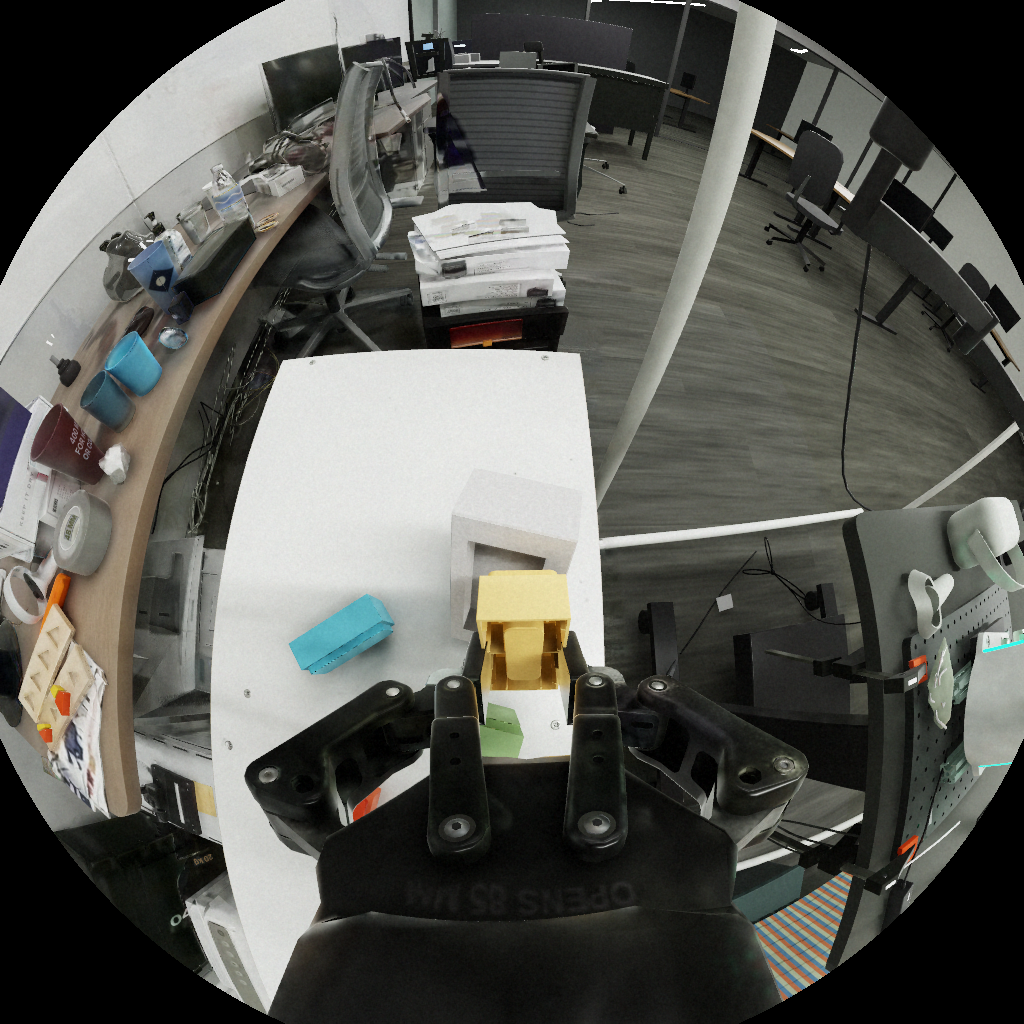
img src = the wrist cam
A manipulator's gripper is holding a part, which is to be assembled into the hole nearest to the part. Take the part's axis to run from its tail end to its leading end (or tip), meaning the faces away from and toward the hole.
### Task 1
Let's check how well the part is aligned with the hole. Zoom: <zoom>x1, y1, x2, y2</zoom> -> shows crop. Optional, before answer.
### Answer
<zoom>440, 500, 690, 750</zoom>
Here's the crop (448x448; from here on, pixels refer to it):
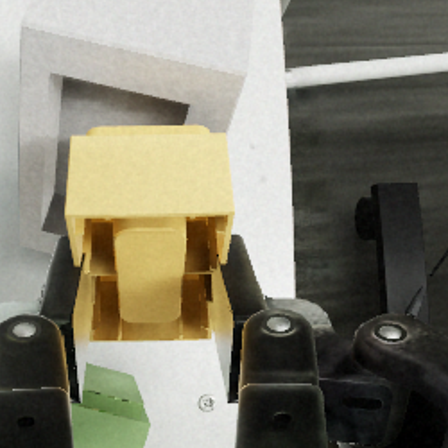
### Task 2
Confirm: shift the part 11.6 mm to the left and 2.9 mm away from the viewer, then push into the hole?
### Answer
No. Tilt the part's tail end 11° to the left, pivoting on its leading end. Turn it 8° clockwise, as seen from its tail end. Then make that move, and guide it straight in.
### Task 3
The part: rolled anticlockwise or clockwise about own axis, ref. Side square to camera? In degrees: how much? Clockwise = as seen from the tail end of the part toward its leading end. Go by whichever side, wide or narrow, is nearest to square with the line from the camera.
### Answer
0°
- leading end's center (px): [148, 201]
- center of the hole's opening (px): [106, 177]
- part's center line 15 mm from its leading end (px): [149, 255]
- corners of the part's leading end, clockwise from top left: [84, 125], [211, 123], [197, 258], [100, 259]
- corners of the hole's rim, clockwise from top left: [49, 72], [193, 105], [150, 257], [41, 230]
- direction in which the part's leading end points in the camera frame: [0.00, -0.66, 0.75]
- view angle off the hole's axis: 53°
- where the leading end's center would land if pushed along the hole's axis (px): [153, 182]
